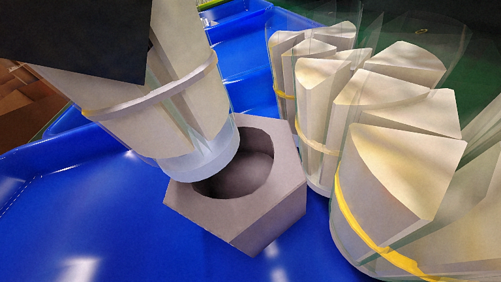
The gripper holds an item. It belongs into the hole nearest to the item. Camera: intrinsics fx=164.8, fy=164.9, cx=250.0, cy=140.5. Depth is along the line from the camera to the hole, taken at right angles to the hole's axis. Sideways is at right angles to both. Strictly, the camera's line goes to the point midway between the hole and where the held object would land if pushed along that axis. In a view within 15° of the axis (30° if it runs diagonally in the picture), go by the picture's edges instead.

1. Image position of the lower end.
(203, 148)

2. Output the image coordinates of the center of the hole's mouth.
(231, 156)

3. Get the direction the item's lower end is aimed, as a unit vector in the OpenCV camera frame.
[0.23, 0.67, 0.70]

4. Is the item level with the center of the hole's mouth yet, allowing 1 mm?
No

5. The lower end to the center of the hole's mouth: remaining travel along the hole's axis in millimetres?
8.1 mm

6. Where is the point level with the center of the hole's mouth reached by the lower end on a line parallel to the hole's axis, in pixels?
(210, 158)

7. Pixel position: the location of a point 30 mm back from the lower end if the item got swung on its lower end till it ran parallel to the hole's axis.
(164, 93)

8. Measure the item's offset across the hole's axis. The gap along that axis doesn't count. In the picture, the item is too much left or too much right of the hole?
Too much left

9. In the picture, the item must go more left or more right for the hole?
More right

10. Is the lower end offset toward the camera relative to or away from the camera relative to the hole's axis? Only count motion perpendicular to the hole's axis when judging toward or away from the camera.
Away

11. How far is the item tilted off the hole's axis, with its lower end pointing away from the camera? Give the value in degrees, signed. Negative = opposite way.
-1.4
